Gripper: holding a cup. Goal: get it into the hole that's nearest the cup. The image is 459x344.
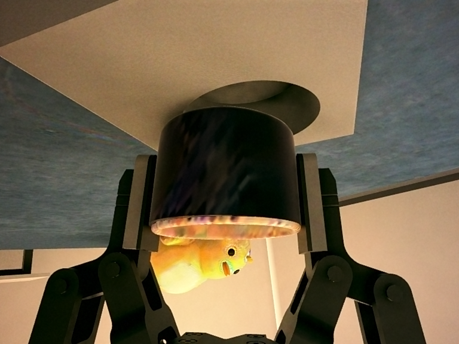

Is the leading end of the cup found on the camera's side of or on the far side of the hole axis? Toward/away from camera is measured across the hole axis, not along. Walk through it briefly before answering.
Leading end at (226, 134), hole at (249, 120)
Gap along the axis ≈ 4.2 mm
Pushed straight in, it lands at (225, 125)
Its miss has a component of 1.7 px away from the camera
Scale that way ≈ 1.04 px/mm
Offset = 1.7 / 1.04 = 1.6 mm
Final answer: far side
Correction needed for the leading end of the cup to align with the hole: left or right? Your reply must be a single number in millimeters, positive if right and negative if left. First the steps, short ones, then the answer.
Leading end at (226, 134), hole at (249, 120)
Gap along the axis ≈ 4.2 mm
Pushed straight in, it lands at (225, 125)
Its miss has a component of 24.8 px left
Scale that way ≈ 2.32 px/mm
Offset = 24.8 / 2.32 = 10.7 mm
Final answer: 10.7
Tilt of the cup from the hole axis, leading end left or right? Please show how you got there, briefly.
Leading end at (226, 134)
30 mm back along its center line: (224, 202)
If it were straight, that would be at (232, 202)
The difference has a component of 7.9 px left
At about 2.48 px/mm, that's 7.9 / 2.48 = 3.2 mm
Its tail end leans asin(3.2 / 30) = 6° that way, so its leading end points right
Final answer: right
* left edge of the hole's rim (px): (181, 128)
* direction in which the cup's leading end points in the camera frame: [0.02, -0.95, 0.30]
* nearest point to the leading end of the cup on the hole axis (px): (250, 129)
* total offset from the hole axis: 10.8 mm
